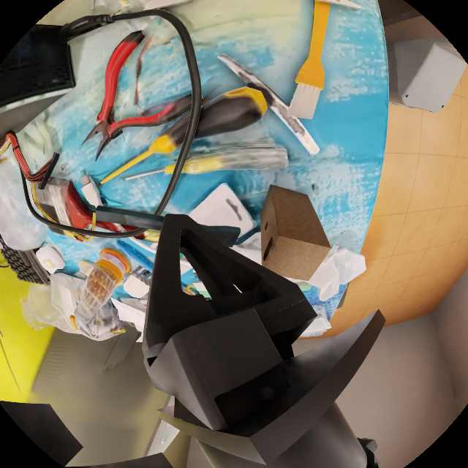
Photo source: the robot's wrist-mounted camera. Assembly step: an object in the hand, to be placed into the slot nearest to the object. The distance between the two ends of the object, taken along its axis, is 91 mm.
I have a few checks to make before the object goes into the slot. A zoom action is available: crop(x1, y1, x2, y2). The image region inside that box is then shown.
crop(200, 200, 310, 310)
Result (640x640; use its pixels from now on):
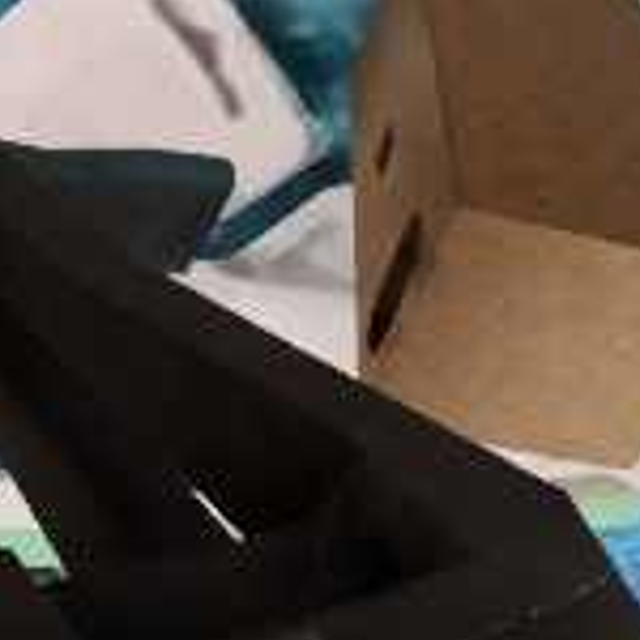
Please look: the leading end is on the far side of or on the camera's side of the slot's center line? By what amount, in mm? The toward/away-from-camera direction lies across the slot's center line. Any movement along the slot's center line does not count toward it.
camera's side, 2 mm
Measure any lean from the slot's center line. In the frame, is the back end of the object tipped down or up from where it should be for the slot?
down
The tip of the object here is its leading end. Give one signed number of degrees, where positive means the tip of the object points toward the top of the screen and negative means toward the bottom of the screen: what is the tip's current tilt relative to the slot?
3
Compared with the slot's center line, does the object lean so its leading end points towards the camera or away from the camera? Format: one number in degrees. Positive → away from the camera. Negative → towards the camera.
24
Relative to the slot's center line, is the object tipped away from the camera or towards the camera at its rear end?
towards
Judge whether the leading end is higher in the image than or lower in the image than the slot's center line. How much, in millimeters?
higher, 3 mm
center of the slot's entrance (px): [393, 286]
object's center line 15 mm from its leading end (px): [89, 199]
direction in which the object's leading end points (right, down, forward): [0.87, 0.15, 0.47]
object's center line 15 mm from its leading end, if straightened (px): [81, 189]
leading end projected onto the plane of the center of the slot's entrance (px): [404, 262]
